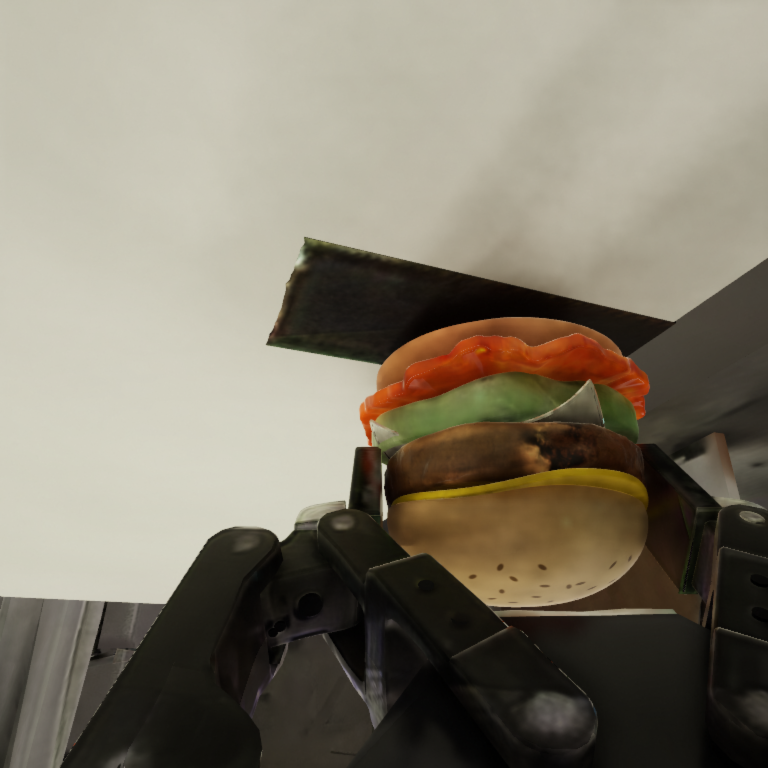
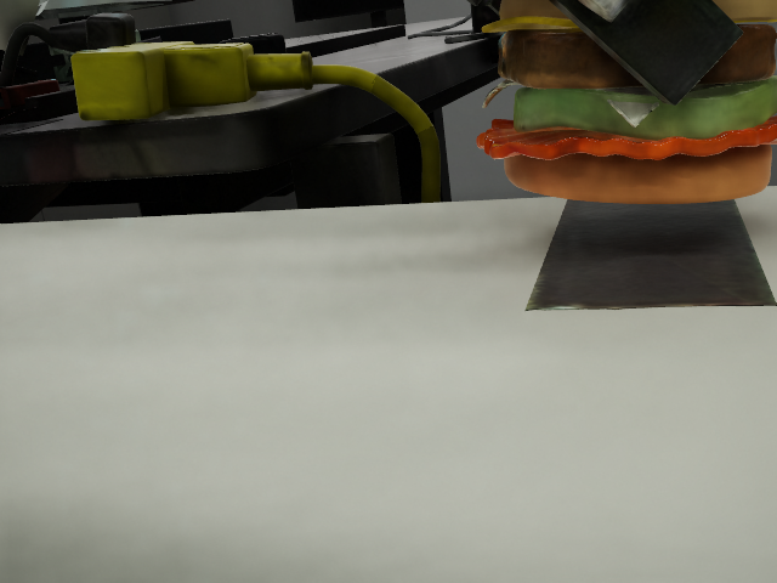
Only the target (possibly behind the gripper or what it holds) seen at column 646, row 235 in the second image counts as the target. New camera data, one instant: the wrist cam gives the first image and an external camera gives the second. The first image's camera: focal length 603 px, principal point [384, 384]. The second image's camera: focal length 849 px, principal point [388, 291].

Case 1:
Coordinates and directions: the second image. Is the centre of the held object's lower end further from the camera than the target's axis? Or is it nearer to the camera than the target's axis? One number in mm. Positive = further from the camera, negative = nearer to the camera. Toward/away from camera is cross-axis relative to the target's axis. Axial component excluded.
+5

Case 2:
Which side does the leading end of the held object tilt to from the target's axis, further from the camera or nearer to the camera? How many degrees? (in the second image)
Nearer, 2°

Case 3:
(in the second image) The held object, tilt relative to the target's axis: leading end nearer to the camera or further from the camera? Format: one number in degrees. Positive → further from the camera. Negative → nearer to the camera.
-2

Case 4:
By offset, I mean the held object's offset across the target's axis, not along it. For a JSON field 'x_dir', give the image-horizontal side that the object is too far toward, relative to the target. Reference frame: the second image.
left

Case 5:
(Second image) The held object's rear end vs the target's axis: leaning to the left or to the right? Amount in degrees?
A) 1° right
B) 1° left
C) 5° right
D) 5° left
C

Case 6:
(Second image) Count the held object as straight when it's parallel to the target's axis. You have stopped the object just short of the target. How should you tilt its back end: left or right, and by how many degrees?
Left, 5°

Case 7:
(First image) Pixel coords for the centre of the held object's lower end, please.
[492, 372]

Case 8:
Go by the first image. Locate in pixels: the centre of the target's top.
[467, 334]

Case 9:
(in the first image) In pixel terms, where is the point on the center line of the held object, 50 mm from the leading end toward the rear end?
[511, 547]

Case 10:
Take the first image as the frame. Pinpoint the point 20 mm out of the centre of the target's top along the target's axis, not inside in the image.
[473, 392]

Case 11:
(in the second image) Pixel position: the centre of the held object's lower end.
[631, 180]

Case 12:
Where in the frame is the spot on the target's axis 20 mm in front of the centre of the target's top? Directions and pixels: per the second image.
[643, 162]

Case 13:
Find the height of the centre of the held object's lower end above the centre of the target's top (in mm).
14 mm

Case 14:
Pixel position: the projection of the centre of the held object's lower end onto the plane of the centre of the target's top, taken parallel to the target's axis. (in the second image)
[633, 231]

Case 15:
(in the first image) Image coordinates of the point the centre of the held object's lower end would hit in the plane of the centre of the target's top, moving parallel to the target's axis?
[487, 331]

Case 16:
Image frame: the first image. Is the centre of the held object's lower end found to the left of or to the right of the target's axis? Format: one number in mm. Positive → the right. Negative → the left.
+6

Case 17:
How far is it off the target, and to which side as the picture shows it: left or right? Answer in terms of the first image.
6 mm to the right
